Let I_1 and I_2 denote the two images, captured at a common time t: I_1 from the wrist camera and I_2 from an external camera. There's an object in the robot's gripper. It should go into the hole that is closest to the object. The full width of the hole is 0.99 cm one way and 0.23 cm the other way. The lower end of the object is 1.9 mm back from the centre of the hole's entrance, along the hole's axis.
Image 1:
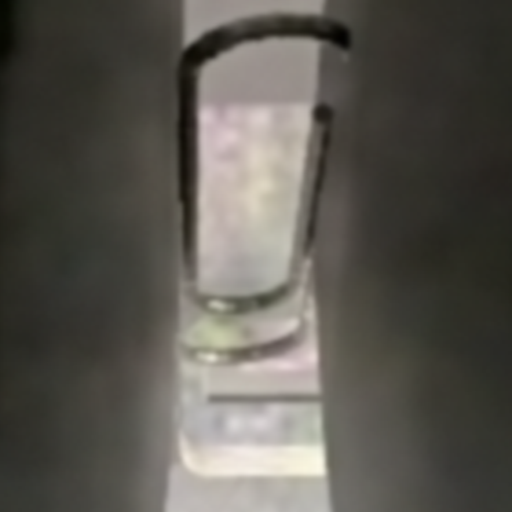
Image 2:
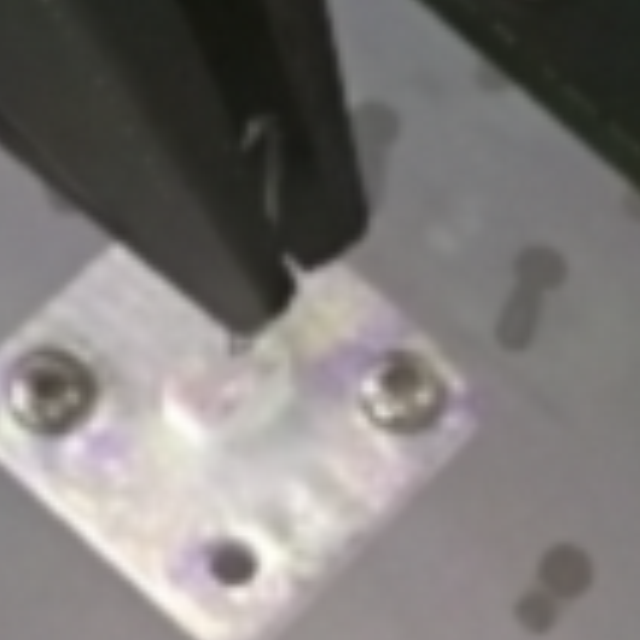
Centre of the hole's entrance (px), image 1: (296, 380)
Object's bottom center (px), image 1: (237, 359)
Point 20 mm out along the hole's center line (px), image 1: (317, 236)
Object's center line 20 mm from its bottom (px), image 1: (249, 204)
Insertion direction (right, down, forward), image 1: [-0.06, 0.54, 0.84]
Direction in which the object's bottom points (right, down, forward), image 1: [-0.08, 0.55, 0.83]
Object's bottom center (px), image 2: (253, 341)
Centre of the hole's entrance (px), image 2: (226, 368)
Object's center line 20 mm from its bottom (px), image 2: (254, 231)
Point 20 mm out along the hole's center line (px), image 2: (225, 261)
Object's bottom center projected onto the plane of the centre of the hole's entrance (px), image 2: (253, 350)
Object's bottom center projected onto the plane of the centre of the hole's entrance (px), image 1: (237, 370)
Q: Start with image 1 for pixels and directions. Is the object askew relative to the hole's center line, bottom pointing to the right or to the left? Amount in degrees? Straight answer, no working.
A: Left, 1°
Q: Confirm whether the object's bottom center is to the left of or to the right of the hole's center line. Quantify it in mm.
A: Left, 3.2 mm
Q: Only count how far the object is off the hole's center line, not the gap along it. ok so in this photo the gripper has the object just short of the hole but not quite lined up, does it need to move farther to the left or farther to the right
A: farther to the right
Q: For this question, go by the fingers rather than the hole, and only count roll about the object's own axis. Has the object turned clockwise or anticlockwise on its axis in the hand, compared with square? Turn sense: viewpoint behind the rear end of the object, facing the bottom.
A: Anticlockwise
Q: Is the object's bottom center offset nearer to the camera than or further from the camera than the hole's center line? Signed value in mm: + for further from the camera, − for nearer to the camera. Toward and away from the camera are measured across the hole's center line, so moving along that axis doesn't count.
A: 0.3
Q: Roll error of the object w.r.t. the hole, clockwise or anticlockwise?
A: Anticlockwise
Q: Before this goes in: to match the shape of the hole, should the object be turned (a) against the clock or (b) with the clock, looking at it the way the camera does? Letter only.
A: b
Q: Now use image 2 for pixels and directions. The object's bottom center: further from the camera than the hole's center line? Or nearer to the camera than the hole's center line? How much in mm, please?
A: Further, 2.0 mm
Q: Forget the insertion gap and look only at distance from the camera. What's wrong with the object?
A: Too far from the camera.
